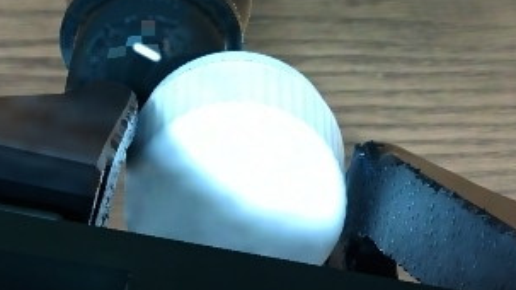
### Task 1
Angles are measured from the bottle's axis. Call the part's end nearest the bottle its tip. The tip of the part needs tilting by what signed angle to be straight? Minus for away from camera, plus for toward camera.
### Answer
+14°

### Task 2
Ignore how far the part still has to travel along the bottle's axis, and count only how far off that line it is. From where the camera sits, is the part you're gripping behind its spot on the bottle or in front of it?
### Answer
Behind

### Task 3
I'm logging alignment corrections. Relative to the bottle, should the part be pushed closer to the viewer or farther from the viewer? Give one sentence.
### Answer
It should be pushed closer to the viewer.

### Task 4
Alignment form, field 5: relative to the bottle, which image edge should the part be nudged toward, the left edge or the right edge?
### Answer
Left edge
